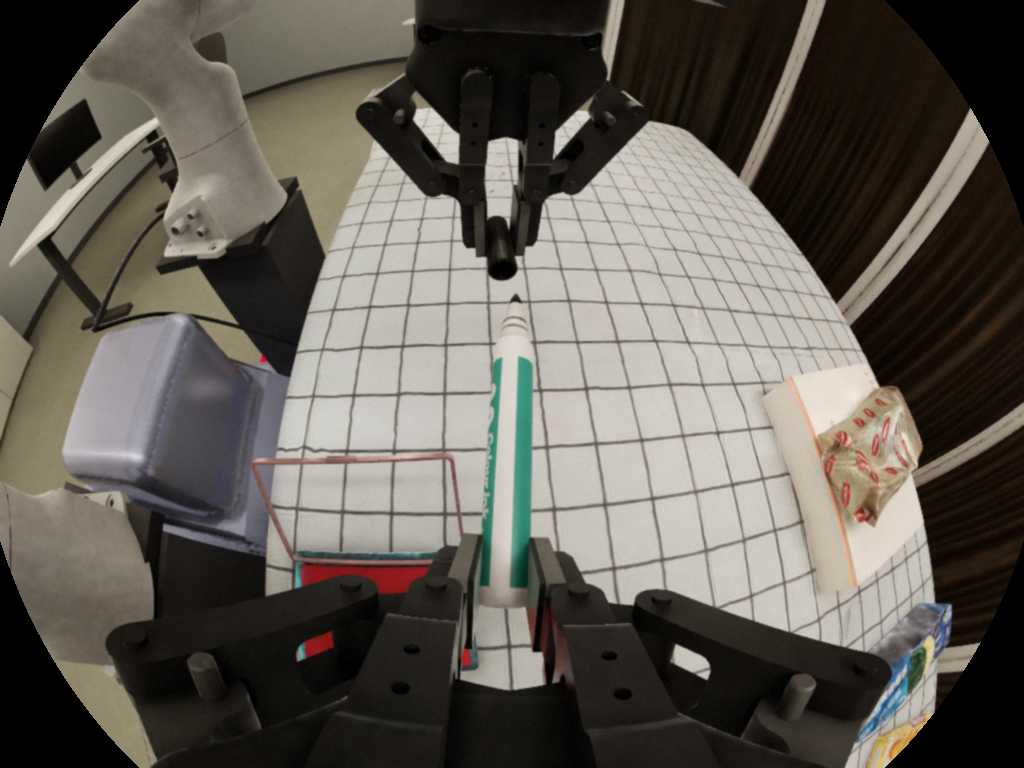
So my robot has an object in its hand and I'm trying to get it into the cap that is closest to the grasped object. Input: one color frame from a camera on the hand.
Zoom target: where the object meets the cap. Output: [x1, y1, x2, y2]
[450, 240, 580, 370]
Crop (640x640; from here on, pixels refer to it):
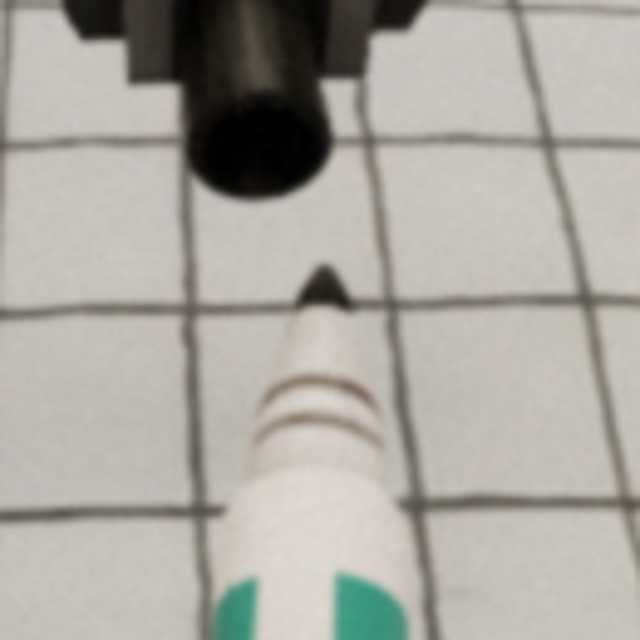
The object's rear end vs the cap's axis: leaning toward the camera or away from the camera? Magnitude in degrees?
1° toward
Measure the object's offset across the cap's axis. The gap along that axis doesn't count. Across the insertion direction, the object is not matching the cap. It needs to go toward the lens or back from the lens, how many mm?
Back from the lens, 7.2 mm.
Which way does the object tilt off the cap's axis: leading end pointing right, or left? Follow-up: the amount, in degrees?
8° right
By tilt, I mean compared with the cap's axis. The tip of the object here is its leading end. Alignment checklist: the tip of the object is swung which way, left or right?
right
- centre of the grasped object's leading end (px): [325, 268]
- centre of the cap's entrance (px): [260, 150]
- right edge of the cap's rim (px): [319, 141]
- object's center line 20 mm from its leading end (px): [318, 428]
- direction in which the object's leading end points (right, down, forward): [0.04, -0.86, 0.51]
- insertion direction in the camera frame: [-0.11, -0.86, 0.50]
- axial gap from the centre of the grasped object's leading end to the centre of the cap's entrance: 25.9 mm
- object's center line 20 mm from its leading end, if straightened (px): [351, 429]
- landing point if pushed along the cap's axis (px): [296, 94]
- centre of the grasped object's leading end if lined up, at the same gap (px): [285, 325]
